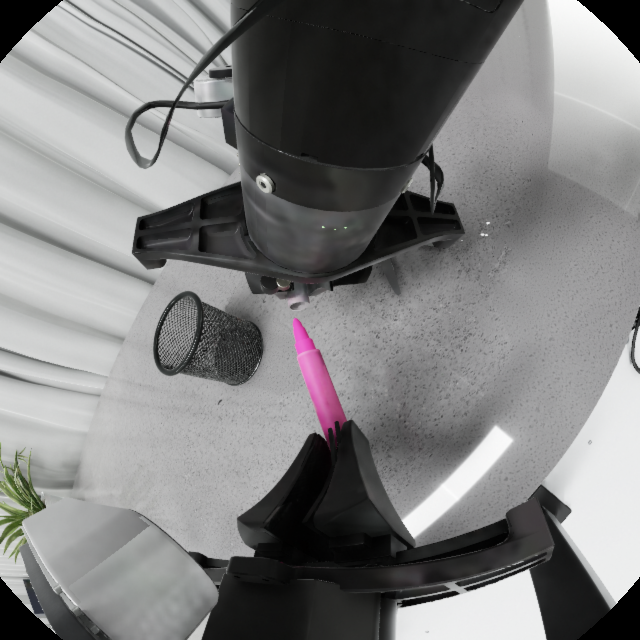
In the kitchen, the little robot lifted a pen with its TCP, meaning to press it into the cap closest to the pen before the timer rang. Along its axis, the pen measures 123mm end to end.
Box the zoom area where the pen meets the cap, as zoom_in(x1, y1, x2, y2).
zoom_in(240, 270, 340, 370)
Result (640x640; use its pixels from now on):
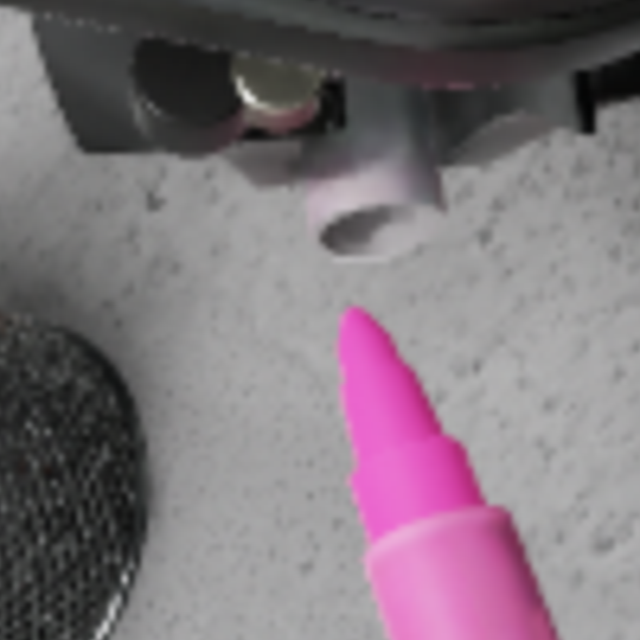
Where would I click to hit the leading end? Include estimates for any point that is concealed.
(351, 309)
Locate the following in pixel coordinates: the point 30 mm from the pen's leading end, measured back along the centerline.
(450, 586)
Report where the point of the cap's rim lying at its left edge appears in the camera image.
(319, 240)
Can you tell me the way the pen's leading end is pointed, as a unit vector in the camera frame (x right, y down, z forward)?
[-0.34, -0.87, 0.37]
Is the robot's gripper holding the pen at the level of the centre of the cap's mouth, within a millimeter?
no
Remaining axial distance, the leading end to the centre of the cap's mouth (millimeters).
13.3 mm
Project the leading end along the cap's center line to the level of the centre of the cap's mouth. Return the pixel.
(335, 190)
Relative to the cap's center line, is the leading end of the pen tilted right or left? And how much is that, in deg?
left, 10.7 degrees
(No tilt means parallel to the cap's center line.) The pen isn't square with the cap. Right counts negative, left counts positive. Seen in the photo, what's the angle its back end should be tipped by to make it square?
10.7°
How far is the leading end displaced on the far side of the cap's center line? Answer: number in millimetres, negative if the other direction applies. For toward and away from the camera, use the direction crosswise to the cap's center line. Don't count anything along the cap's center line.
-11.5
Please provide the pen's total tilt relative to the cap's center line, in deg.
10.7 degrees
